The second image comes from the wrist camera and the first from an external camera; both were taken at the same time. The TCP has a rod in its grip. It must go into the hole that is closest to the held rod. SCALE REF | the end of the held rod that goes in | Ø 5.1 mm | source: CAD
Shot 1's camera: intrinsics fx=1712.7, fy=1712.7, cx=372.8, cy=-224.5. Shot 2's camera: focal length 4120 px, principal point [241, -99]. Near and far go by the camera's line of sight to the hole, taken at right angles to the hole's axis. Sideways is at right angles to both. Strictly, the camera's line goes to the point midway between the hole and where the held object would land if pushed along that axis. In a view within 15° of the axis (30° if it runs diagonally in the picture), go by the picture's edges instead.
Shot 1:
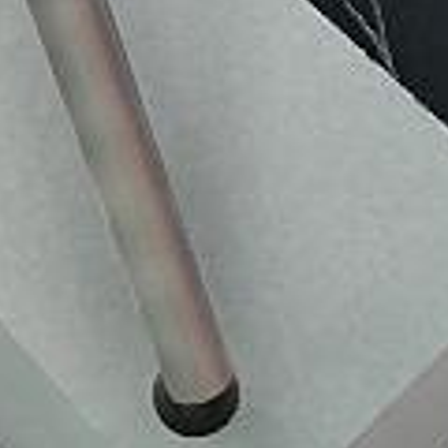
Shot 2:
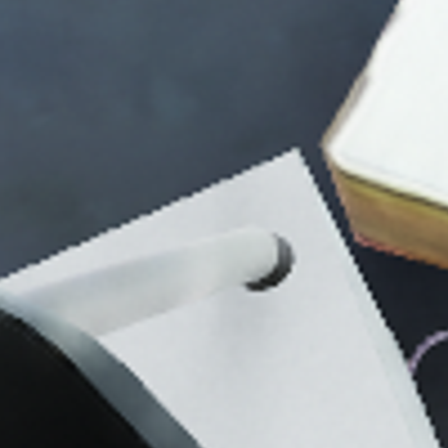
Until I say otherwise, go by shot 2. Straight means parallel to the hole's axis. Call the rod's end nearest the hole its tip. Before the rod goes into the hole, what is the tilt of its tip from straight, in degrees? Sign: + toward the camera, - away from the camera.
-33°
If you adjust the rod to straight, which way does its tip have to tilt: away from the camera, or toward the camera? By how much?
Toward the camera, 33 degrees
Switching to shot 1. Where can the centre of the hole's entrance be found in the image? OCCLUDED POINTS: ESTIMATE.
[196, 393]
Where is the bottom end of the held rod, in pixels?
[201, 380]
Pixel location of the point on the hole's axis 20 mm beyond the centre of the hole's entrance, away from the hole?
[202, 276]
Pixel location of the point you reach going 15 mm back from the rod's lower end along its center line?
[141, 211]
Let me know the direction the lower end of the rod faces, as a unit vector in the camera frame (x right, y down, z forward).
[0.24, 0.90, 0.36]
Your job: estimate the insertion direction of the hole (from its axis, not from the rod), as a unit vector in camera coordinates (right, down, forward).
[-0.10, 0.65, 0.75]
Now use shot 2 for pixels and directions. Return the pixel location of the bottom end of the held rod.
[252, 252]
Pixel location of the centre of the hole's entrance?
[262, 262]
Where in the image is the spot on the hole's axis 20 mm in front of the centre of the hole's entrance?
[203, 153]
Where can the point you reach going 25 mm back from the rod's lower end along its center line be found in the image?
[210, 267]
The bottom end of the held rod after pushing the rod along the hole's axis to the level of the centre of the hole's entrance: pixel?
[258, 263]
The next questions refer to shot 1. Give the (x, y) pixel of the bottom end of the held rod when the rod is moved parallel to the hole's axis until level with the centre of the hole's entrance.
[200, 390]
